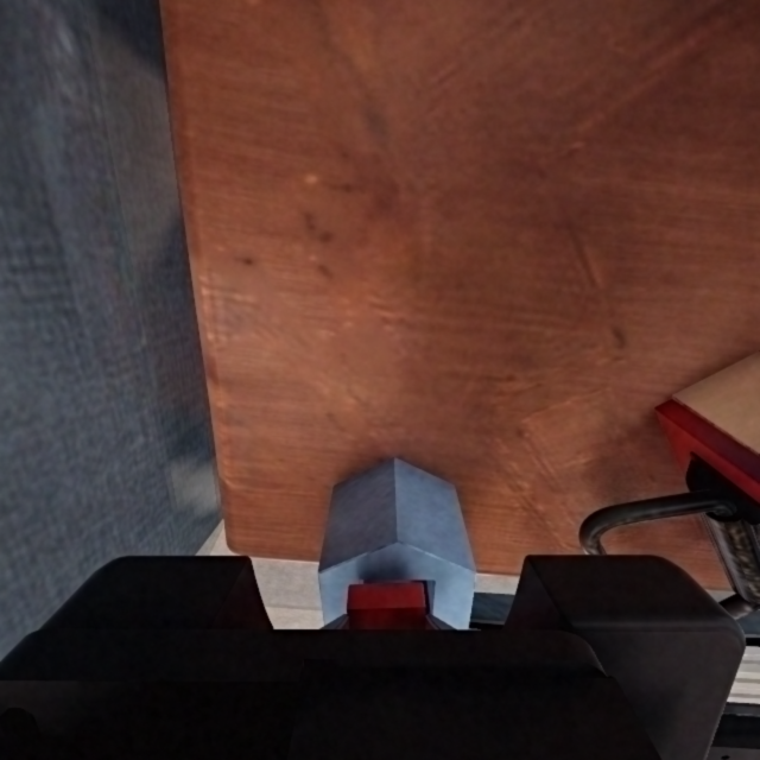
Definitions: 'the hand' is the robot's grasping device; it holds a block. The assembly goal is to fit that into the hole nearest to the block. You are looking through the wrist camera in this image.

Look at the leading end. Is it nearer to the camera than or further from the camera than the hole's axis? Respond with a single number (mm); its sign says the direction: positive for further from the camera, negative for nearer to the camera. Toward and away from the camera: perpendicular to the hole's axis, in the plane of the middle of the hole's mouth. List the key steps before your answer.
Leading end at (387, 605), hole at (396, 603)
Gap along the axis ≈ 5.8 mm
Pushed straight in, it lands at (387, 591)
Its miss has a component of 12.3 px nearer to the camera
Scale that way ≈ 1.54 px/mm
Offset = 12.3 / 1.54 = 8.0 mm
So: -8.0

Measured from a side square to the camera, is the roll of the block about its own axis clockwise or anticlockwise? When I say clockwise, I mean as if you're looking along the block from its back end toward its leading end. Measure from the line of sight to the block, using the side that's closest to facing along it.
anticlockwise

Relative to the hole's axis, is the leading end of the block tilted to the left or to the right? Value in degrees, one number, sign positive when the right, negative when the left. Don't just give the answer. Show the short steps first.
Leading end at (387, 605)
10 mm back along its center line: (387, 631)
If it were straight, that would be at (387, 631)
The difference has a component of 0.0 px to the right
At about 2.64 px/mm, that's 0.0 / 2.64 = 0.0 mm
Its back end leans asin(0.0 / 10) = 0° that way
So: 0

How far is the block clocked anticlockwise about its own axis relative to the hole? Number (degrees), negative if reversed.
+3

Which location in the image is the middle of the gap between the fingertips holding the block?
(384, 624)

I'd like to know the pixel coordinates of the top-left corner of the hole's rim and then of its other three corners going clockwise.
(358, 579), (435, 580), (432, 625), (360, 625)

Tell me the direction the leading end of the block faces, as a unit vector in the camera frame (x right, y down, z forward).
[0.01, -0.42, 0.91]

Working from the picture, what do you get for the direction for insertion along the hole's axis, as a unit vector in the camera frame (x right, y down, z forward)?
[0.01, -0.43, 0.90]
